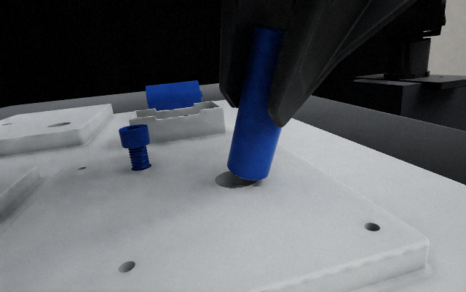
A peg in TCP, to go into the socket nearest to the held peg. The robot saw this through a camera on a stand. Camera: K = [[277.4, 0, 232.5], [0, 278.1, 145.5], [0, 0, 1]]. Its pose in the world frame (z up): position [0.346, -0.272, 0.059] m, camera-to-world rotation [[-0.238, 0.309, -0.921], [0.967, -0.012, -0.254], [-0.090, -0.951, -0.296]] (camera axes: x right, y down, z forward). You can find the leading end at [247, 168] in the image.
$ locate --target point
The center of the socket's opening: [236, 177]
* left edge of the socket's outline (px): [214, 179]
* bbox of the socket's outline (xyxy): [215, 169, 259, 187]
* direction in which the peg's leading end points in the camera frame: [-0.18, 0.88, 0.44]
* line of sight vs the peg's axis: 60 degrees
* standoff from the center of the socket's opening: 4.5 mm
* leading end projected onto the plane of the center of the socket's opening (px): [248, 179]
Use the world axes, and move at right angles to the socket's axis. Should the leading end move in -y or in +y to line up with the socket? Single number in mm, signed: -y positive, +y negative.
5.0
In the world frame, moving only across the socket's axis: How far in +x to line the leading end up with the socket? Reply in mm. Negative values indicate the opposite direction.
-1.7
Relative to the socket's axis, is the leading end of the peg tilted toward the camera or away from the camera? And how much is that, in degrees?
away, 10 degrees
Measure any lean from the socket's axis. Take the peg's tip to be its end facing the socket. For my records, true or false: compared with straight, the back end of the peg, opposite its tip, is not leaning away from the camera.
True
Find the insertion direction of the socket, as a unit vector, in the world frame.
[0.00, 0.00, -1.00]
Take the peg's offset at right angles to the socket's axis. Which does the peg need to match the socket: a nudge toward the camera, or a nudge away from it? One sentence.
It needs a nudge away from the camera.
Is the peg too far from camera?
No
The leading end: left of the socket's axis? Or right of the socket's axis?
right
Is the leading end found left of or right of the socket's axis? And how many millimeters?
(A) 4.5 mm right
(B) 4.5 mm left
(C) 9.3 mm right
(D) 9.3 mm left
A
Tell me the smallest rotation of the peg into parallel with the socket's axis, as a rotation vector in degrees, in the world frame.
[18, -5, 0]
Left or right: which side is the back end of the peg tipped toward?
Right
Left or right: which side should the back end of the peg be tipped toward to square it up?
Left
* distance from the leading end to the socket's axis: 5.3 mm
